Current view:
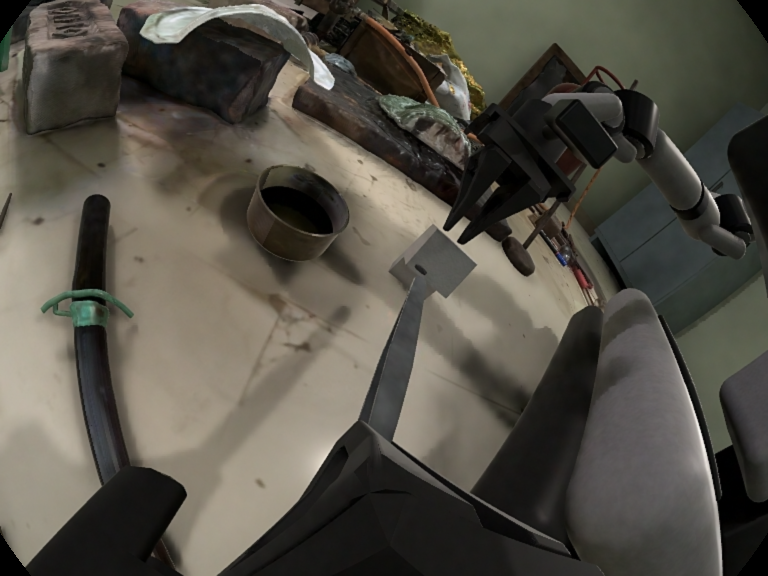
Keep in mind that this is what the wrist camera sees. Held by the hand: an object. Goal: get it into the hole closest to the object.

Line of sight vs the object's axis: 24°
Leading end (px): (421, 279)
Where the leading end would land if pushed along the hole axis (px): (417, 269)
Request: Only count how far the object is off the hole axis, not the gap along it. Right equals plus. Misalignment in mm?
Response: -2.5 mm
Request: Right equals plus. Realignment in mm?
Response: 2.5 mm
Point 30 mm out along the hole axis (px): (423, 279)
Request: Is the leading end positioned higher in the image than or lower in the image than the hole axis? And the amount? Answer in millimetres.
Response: Higher, 0.5 mm
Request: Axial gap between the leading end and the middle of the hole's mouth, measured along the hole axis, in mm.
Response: Can't tell exactly at this size: roughly 28 to 57 mm. A closer look would settle it.
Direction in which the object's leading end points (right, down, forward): [0.22, -0.41, 0.88]
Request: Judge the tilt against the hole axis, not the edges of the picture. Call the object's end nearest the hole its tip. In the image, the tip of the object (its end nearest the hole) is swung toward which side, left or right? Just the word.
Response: right
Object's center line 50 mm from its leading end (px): (412, 310)
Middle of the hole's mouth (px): (420, 269)
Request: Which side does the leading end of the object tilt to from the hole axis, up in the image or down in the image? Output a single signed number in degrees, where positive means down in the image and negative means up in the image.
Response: -7
